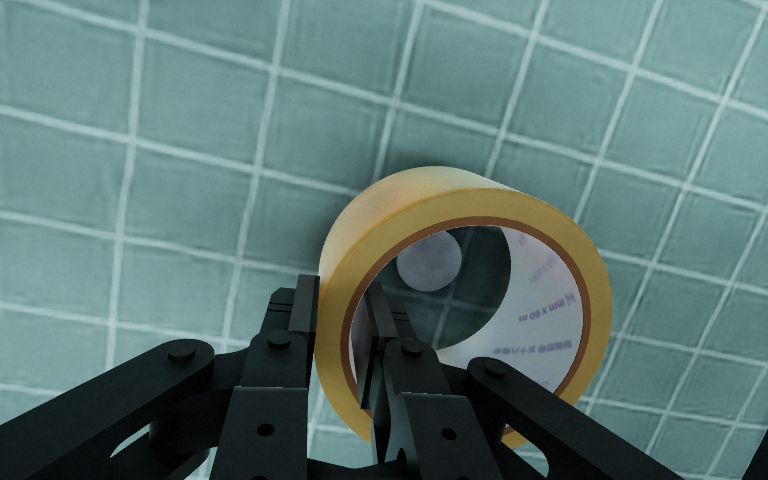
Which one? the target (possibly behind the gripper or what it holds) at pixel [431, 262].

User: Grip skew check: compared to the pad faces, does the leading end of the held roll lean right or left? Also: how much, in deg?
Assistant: Right, 1 degree
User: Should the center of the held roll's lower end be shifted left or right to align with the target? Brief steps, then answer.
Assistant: Leading end at [429, 276], target at [431, 262]
Gap along the axis ≈ 0.4 mm
Pushed straight on, it lands at [428, 275]
Its miss has a component of 1.6 px left
Scale that way ≈ 2.27 px/mm
Offset = 1.6 / 2.27 = 0.7 mm
=> Right
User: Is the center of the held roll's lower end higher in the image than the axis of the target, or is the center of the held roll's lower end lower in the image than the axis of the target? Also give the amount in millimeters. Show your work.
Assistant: Leading end at [429, 276], target at [431, 262]
Gap along the axis ≈ 0.4 mm
Pushed straight on, it lands at [428, 275]
Its miss has a component of 13.4 px toward the bottom of the picture
Scale that way ≈ 2.18 px/mm
Offset = 13.4 / 2.18 = 6.1 mm
=> Lower, 6.1 mm
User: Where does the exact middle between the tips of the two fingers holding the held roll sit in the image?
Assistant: [336, 314]
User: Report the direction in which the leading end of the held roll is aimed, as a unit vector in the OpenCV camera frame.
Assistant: [-0.12, -0.29, 0.95]
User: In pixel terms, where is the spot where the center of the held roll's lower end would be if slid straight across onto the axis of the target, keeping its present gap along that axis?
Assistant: [431, 262]
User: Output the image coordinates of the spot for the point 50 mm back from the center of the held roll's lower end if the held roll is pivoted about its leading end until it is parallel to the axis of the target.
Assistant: [466, 333]
